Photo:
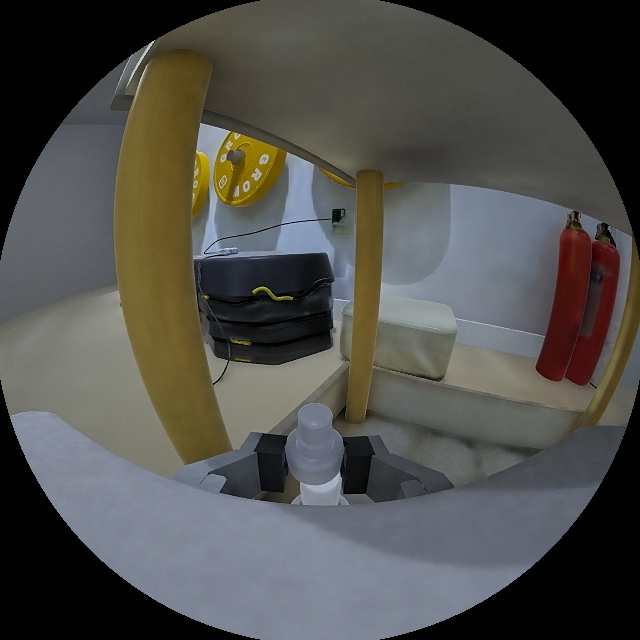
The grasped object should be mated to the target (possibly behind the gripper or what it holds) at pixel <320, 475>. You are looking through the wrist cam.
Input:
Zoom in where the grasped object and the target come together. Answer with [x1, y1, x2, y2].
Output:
[240, 380, 380, 520]
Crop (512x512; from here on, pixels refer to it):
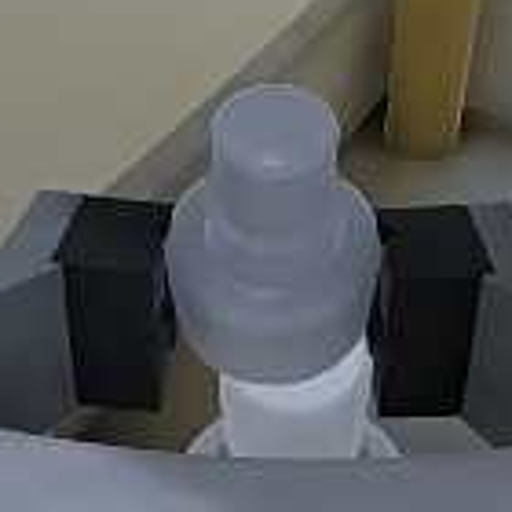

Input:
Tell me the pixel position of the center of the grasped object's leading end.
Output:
(272,300)

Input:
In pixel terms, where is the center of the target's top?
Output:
(295,350)

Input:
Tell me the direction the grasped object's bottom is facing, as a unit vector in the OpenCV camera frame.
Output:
[-0.02, 0.89, 0.46]

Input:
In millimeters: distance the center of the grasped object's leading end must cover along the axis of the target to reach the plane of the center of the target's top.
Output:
3.8 mm

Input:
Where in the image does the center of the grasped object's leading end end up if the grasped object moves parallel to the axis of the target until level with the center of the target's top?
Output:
(272,317)

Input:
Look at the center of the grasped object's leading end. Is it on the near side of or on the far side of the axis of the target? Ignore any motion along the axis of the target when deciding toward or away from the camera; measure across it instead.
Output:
Far side

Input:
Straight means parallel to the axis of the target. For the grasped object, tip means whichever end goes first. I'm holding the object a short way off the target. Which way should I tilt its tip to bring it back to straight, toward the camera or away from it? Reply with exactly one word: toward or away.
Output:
toward

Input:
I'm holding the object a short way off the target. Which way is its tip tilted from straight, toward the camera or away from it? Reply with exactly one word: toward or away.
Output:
away

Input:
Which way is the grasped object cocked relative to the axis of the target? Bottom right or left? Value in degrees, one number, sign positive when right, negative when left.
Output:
-1

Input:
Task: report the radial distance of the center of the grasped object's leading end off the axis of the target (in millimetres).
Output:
5.4
